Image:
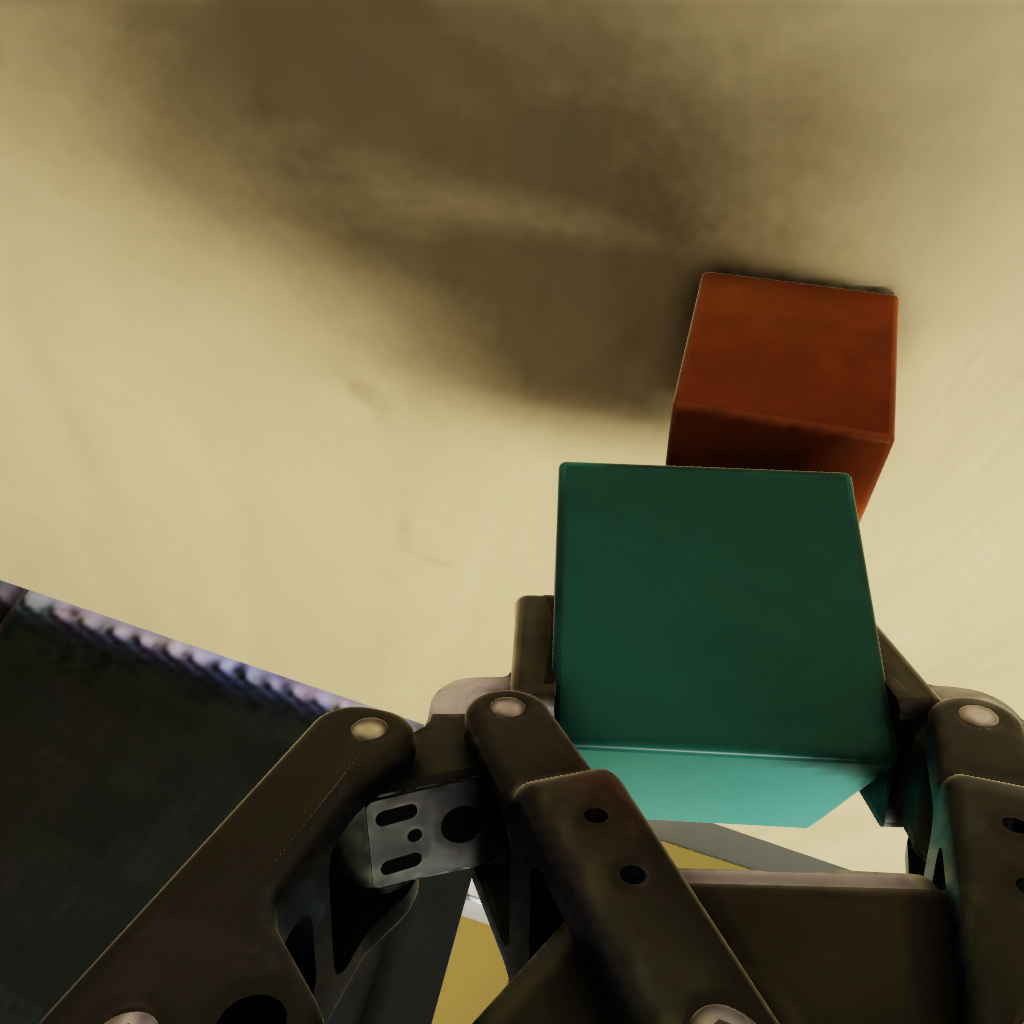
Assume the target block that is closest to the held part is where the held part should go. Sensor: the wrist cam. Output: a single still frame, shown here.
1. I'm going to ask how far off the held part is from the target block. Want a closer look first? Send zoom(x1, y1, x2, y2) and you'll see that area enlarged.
zoom(390, 280, 960, 850)
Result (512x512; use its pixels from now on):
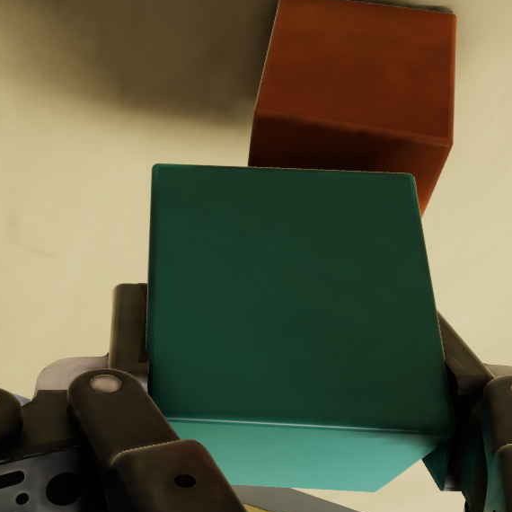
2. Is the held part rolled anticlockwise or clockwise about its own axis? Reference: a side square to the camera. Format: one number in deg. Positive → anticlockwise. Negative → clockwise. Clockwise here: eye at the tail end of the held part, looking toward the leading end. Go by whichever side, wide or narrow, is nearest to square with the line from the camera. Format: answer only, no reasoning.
-10
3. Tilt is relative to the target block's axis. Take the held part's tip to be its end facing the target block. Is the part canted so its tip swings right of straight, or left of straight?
Left
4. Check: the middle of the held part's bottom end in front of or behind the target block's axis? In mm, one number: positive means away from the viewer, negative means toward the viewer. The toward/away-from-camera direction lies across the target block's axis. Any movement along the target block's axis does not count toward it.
4.0
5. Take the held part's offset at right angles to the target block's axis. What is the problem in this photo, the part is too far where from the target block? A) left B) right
A
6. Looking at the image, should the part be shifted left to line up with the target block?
No
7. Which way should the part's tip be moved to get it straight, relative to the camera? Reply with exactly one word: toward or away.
away
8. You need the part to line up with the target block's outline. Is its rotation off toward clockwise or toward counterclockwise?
It's off toward clockwise.
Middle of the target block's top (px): x=335, y=187
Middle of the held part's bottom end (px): x=264, y=226
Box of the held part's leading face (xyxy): [146, 160, 417, 279]
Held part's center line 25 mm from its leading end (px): x=269, y=334
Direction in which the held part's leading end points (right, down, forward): [0.06, -0.87, 0.50]
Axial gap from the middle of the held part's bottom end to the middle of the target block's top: 10.6 mm
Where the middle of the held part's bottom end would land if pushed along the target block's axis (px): x=272, y=188
